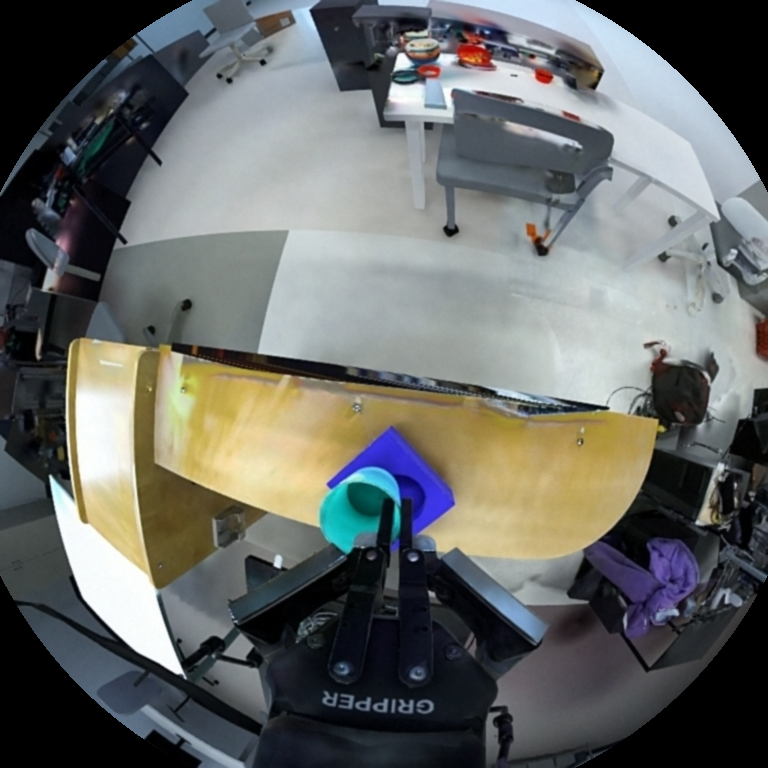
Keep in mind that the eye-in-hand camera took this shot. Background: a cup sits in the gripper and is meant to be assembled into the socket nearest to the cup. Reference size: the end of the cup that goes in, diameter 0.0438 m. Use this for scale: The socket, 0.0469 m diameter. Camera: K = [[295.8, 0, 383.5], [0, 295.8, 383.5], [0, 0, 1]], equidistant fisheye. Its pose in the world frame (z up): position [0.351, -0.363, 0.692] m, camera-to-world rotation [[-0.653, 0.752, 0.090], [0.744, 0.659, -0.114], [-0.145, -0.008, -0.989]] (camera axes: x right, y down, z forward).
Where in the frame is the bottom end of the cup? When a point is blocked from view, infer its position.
x=372, y=492

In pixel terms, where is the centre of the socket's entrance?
x=397, y=500

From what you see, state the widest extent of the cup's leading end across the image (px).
53 px

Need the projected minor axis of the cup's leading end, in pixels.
50 px

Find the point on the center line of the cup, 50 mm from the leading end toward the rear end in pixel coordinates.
x=361, y=511

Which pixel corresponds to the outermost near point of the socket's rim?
x=407, y=476

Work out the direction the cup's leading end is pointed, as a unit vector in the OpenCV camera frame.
[0.10, 0.12, 0.99]

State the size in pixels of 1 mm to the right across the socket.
1.2

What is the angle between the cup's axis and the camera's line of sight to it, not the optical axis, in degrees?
16°

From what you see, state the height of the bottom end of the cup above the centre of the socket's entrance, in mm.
15.9 mm

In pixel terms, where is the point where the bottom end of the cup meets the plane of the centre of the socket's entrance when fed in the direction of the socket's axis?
x=375, y=485

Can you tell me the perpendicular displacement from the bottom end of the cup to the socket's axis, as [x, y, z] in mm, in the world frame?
[-2.9, 22.2, 0.0]

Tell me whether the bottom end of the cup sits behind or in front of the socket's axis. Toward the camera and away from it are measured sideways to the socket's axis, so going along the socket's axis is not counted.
In front

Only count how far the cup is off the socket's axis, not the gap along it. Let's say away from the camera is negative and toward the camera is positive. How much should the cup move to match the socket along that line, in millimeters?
-5.4 mm

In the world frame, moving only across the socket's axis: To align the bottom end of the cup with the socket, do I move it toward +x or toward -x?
-x

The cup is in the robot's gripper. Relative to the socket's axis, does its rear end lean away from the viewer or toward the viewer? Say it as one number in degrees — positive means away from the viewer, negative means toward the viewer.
-7

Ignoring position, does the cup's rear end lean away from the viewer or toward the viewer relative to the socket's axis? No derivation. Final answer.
Toward

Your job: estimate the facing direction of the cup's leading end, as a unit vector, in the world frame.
[0.12, 0.04, -0.99]
